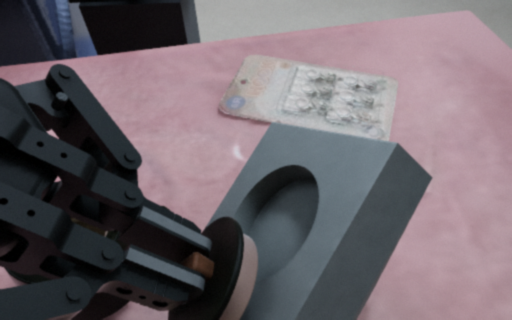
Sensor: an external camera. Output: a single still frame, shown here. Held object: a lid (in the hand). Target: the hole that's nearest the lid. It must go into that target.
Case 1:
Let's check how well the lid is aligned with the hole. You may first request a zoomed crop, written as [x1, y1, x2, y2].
[100, 10, 410, 320]
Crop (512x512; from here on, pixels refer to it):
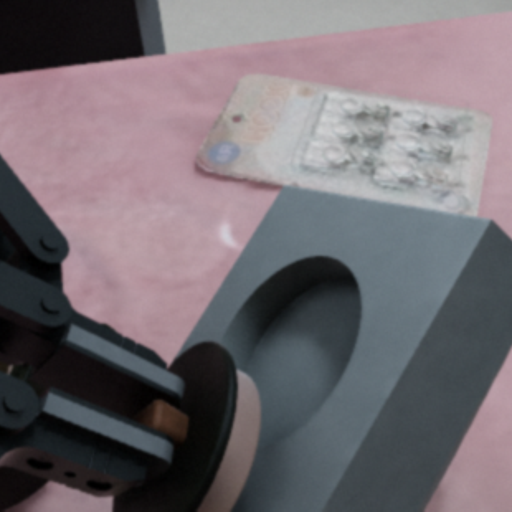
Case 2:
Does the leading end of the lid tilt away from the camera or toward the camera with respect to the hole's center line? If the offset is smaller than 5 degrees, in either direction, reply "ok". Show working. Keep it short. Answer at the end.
If it were straight, the lid would be seen about 56° from end-on
It's seen about 63° from end-on
Its tail end leans 63 - 56 = 7° away from the camera, so its leading end points toward the camera
Answer: toward
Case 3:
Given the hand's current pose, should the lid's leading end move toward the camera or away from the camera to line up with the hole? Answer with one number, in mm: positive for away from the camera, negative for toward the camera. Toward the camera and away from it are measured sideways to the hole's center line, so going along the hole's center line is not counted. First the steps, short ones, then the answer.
Leading end at (208, 456), hole at (278, 346)
Gap along the axis ≈ 7.0 mm
Pushed straight in, it lands at (226, 465)
Its miss has a component of 10.6 px toward the camera
Scale that way ≈ 1.93 px/mm
Offset = 10.6 / 1.93 = 5.5 mm
Answer: 5.5
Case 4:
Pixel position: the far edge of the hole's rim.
(228, 326)
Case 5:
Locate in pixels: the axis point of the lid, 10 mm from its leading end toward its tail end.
(178, 444)
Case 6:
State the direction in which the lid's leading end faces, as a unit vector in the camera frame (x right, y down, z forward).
[0.80, 0.46, 0.39]
